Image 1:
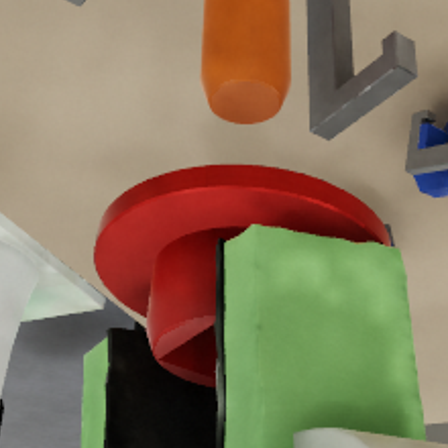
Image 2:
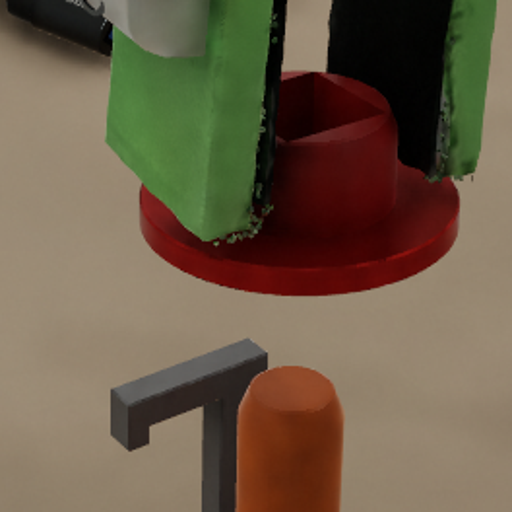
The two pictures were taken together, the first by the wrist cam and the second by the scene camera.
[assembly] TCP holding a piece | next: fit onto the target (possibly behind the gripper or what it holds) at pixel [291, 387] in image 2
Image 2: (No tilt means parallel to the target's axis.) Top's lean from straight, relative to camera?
5° away from the camera.

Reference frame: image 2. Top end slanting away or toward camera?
away

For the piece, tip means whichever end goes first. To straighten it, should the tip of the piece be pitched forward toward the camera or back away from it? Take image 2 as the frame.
The tip should be pitched back away from the camera.
